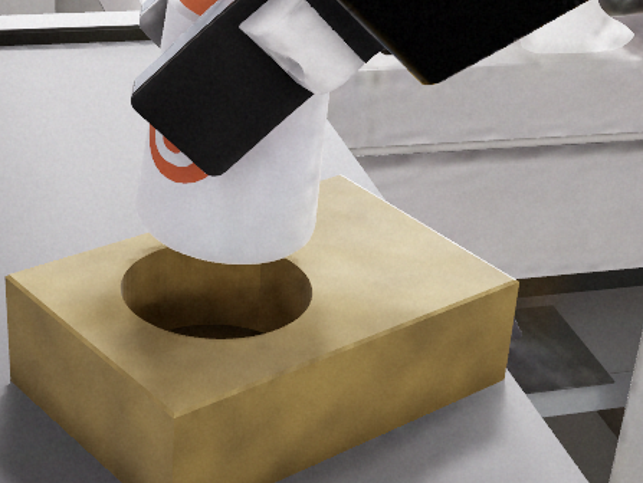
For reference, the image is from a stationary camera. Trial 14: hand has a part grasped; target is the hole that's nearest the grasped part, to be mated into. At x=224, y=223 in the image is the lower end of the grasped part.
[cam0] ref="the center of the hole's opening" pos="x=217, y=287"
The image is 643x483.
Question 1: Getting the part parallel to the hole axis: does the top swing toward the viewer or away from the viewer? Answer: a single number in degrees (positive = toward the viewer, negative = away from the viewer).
-1
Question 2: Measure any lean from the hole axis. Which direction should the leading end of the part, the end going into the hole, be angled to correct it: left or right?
right
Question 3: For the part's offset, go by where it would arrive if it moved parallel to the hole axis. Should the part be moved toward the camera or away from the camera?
toward the camera
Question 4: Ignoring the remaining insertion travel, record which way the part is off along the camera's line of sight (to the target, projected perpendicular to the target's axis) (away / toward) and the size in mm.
Away, 12.4 mm
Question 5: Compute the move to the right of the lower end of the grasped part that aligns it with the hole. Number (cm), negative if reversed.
-0.10
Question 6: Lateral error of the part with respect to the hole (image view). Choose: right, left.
Right
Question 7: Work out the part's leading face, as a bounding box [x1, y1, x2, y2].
[136, 182, 311, 269]
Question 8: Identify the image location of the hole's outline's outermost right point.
x=312, y=291
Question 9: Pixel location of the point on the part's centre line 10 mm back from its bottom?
x=230, y=178
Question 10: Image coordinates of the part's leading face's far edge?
x=225, y=183
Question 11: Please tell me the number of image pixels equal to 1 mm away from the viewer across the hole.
2.7
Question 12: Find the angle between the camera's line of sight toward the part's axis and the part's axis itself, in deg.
61
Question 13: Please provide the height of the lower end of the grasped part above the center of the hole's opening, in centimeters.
0.73
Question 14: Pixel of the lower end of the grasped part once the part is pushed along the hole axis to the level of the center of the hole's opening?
x=223, y=256
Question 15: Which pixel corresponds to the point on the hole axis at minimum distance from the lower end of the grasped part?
x=218, y=254
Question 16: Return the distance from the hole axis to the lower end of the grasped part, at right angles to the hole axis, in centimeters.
1.25
